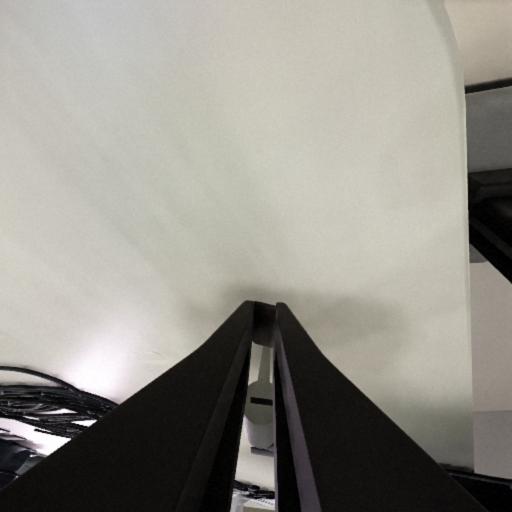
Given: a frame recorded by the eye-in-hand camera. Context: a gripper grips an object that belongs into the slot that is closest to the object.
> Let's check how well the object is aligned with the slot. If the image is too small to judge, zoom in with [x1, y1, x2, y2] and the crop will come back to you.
[170, 270, 340, 440]
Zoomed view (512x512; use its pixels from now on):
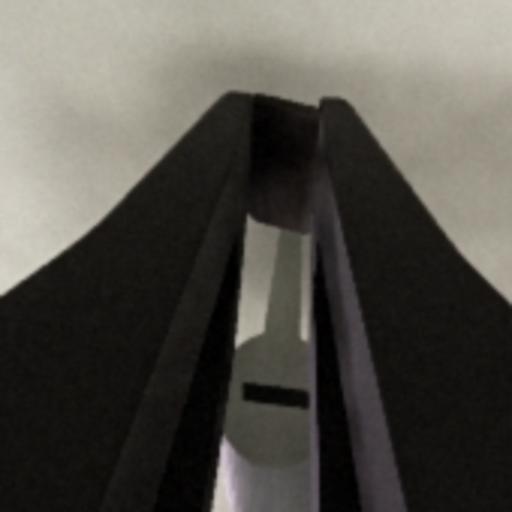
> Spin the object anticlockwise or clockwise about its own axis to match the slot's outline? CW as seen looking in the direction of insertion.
anticlockwise
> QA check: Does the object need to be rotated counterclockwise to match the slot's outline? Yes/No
Yes
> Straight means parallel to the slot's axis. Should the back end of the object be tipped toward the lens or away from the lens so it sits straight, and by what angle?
Toward the lens, 7°
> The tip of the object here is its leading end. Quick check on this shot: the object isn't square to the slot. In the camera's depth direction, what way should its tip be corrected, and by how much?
Away from the camera, 7°
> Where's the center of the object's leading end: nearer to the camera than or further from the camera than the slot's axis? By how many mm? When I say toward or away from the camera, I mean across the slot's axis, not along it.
9 mm further
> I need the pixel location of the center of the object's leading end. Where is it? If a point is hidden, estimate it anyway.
(281, 224)
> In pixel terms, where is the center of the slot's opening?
(276, 395)
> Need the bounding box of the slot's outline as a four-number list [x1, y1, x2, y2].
[240, 382, 311, 409]
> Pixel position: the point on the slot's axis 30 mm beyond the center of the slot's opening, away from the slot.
(277, 291)
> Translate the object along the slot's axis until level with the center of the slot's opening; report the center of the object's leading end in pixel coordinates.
(279, 326)
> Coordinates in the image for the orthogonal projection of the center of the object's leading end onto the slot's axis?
(277, 299)
